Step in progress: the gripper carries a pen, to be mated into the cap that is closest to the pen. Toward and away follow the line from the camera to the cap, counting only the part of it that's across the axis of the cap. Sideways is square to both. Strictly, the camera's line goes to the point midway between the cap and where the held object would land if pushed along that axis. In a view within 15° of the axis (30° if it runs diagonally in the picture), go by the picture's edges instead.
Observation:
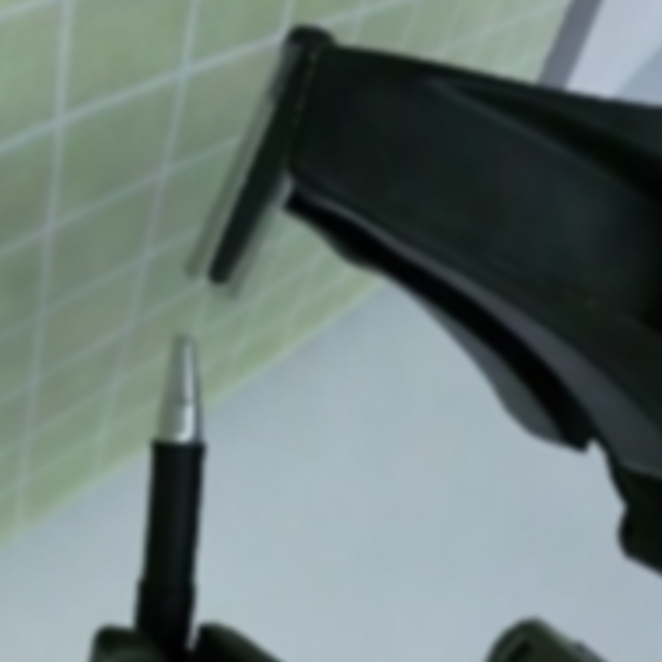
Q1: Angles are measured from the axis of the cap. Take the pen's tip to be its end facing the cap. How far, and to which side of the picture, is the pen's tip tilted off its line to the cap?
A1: 25° to the left
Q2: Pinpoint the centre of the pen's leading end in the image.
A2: [182, 334]
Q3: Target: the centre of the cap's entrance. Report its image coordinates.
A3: [209, 287]
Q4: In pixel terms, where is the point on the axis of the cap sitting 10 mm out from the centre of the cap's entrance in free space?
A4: [179, 348]
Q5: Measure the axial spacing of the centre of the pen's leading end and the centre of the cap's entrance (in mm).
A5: 8.0 mm
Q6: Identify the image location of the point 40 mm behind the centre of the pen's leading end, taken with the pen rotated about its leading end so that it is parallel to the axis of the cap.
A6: [58, 570]
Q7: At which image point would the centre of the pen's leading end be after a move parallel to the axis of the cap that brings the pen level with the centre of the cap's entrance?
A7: [206, 286]
